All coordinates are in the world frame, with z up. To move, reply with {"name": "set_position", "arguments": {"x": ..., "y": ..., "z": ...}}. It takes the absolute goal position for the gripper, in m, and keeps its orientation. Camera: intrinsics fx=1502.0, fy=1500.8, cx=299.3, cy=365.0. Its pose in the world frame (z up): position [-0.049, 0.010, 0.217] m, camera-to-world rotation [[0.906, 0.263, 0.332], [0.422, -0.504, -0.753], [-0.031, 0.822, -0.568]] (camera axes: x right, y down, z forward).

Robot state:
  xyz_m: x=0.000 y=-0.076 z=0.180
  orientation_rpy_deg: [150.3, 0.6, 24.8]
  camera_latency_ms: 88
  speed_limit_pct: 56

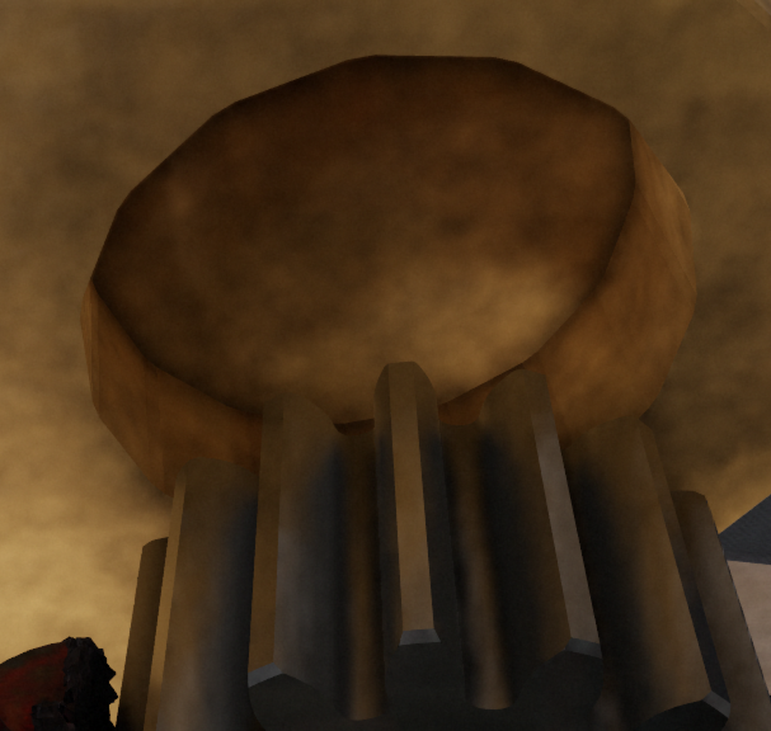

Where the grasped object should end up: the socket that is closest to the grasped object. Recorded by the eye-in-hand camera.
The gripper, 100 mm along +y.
{"name": "set_position", "arguments": {"x": 0.000, "y": 0.024, "z": 0.180}}
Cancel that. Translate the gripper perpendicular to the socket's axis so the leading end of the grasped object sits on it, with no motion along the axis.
{"name": "set_position", "arguments": {"x": -0.009, "y": -0.061, "z": 0.175}}
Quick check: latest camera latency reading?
88 ms
